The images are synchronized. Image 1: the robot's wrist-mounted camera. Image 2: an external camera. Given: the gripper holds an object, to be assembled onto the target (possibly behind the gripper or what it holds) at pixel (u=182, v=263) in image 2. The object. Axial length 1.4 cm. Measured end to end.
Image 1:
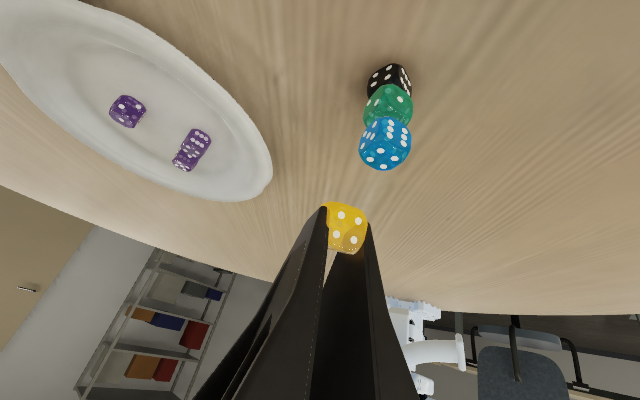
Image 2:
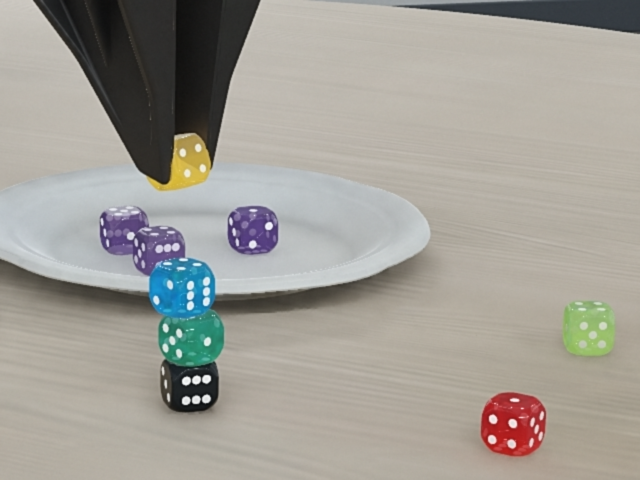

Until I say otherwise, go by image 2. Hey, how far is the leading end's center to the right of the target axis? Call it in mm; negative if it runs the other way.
-0.4

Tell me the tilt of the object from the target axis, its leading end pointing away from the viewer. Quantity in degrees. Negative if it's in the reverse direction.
-8

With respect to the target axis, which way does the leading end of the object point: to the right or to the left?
right

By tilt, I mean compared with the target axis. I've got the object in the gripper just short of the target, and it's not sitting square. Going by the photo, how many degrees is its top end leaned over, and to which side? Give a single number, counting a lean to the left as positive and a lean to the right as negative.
13°

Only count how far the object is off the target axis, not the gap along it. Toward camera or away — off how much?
10.8 mm away from the camera.

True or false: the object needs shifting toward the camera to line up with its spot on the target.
True
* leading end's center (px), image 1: (343, 208)
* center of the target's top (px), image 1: (382, 159)
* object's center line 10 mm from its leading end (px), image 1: (335, 237)
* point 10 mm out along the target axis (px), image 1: (378, 182)
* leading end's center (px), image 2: (182, 186)
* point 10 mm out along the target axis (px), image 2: (182, 229)
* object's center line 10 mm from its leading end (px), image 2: (174, 151)
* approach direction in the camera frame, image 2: [-0.03, 0.96, 0.28]
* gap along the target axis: 19.8 mm
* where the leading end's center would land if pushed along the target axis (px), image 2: (181, 253)
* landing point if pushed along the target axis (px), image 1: (353, 162)

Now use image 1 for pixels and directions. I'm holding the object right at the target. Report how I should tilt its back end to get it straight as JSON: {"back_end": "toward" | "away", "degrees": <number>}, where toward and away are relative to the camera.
{"back_end": "toward", "degrees": 15}

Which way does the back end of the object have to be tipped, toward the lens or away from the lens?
Toward the lens
